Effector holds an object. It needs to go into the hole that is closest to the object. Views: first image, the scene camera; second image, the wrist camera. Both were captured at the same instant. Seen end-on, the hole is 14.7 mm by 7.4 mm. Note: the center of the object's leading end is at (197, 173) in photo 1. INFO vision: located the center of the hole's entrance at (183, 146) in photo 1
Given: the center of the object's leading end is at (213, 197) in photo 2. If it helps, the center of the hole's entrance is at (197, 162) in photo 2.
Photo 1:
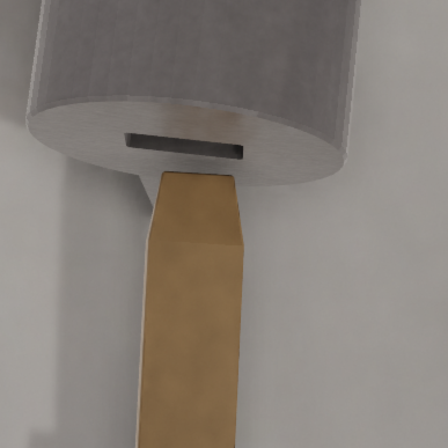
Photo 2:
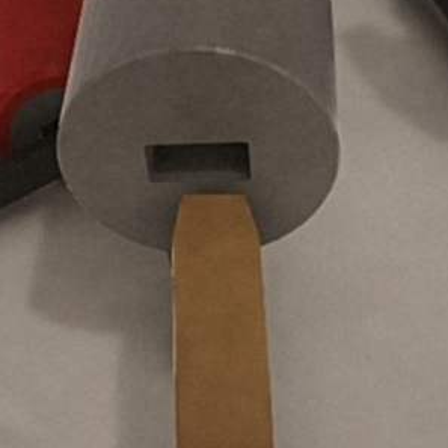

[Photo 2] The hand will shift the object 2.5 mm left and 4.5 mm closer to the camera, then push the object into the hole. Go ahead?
Not yet. Swing the object's tail end 4 degrees left and 7 degrees closer to the camera, pivoting on its leading end. Twist it 6 degrees counterclockwise, as seen from its tail end. Then make that move, and guide it straight in.
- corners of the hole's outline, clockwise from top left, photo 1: (123, 132), (243, 145), (242, 159), (126, 147)
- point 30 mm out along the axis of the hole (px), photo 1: (155, 383)
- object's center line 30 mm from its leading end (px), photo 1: (186, 411)
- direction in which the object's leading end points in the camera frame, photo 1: [0.07, -0.99, 0.13]
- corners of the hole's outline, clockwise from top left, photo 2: (143, 145), (248, 141), (251, 180), (149, 183)
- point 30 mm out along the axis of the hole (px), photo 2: (186, 330)
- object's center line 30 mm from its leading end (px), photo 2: (221, 383)
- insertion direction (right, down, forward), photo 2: [0.04, -0.75, 0.67]
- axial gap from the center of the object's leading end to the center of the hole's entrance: 2.2 mm
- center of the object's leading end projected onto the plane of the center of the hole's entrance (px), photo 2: (214, 186)
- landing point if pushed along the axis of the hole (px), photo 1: (199, 157)
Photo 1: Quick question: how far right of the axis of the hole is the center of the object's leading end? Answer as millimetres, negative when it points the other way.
2.1
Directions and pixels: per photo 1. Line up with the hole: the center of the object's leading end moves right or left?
left
